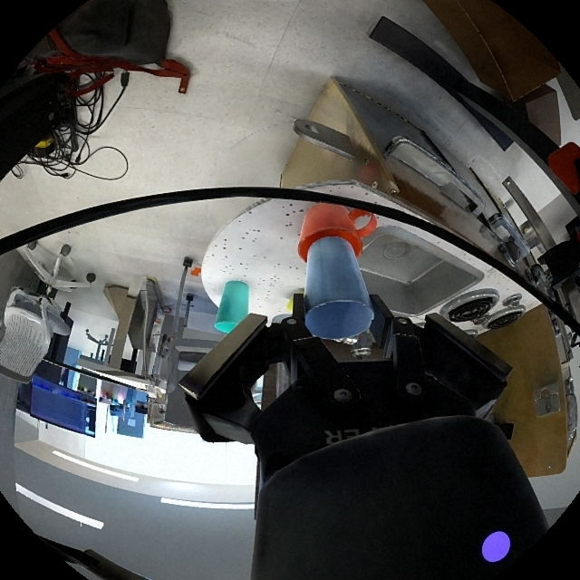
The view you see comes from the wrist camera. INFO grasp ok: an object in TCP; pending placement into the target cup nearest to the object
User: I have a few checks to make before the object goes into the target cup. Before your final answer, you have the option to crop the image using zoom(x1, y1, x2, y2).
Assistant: zoom(220, 170, 420, 370)
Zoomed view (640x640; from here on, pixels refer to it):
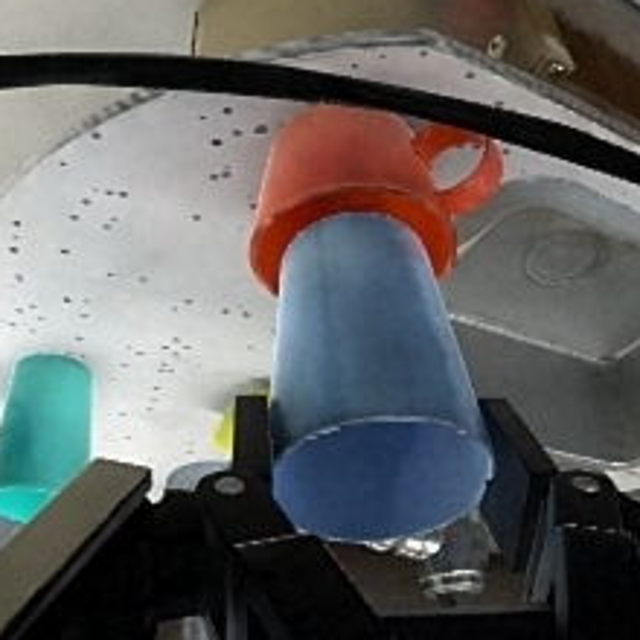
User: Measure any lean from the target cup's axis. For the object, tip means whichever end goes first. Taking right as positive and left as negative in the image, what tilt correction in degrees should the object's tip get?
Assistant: 2°
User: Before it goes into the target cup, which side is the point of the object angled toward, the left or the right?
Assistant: It's angled toward the left.
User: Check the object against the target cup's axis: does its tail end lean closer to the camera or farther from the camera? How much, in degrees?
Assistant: 10° closer
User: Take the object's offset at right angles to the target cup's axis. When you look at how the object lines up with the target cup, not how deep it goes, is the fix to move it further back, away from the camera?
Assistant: Yes
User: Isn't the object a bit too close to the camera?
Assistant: Yes
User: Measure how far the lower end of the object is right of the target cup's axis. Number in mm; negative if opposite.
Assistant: -0.2
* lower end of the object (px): (354, 267)
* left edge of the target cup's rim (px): (257, 265)
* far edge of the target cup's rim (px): (358, 311)
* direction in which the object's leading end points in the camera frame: [0.03, -0.78, 0.62]
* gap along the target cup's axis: 11.9 mm
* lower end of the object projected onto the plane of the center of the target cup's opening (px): (351, 231)
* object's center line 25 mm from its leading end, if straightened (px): (361, 350)
